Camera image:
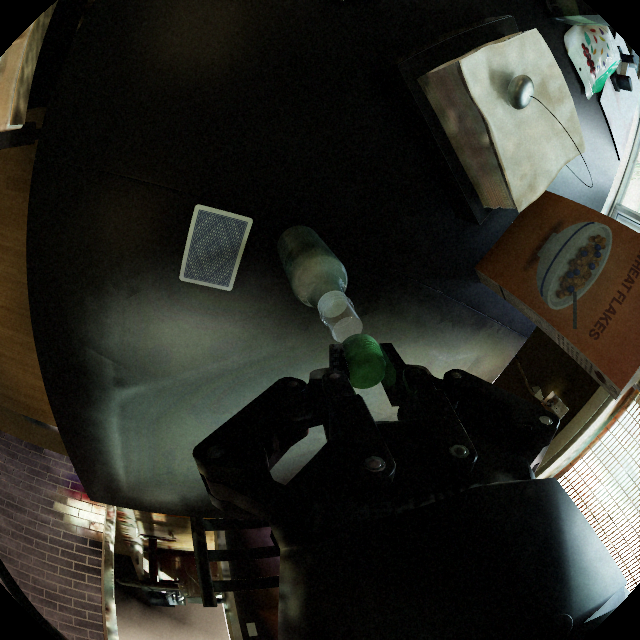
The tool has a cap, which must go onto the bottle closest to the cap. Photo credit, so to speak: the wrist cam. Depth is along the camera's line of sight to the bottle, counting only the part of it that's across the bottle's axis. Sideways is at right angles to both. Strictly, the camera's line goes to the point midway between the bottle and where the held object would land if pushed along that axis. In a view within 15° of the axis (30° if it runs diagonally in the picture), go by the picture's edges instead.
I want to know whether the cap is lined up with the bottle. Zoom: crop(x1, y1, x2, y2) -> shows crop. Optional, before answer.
crop(280, 270, 400, 390)
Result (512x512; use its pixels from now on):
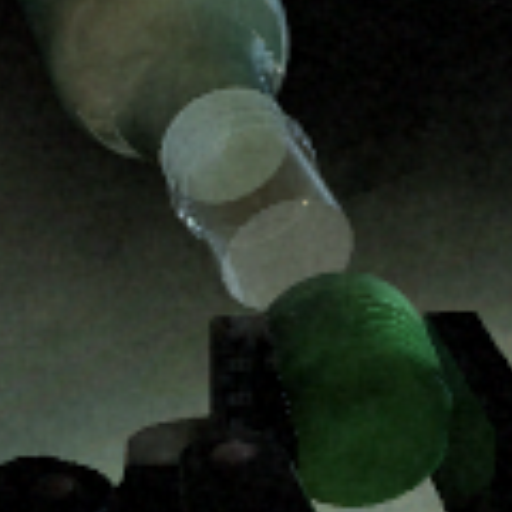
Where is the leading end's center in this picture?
(336, 348)
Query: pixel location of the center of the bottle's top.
(288, 256)
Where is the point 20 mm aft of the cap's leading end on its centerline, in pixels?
(360, 423)
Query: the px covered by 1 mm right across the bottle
6.7
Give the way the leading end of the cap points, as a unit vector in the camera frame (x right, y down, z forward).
[-0.04, -0.40, 0.92]
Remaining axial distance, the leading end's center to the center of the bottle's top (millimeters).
15.0 mm
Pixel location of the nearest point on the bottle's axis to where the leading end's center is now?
(323, 318)
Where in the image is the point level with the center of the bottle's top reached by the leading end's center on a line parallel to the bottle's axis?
(301, 285)
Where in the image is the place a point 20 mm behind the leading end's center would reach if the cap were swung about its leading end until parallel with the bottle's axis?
(389, 443)
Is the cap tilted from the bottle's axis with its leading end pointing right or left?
Right
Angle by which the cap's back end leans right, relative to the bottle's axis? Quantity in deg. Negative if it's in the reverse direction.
-6
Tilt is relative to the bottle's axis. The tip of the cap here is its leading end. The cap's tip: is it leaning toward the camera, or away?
away
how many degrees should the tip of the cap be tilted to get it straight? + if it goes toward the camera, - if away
+16°
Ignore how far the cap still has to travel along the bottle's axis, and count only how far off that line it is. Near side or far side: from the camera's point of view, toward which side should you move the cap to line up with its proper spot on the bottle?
Near side
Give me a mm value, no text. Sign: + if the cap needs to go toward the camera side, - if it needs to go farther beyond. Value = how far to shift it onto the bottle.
6.6
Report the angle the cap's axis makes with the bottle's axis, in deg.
17°
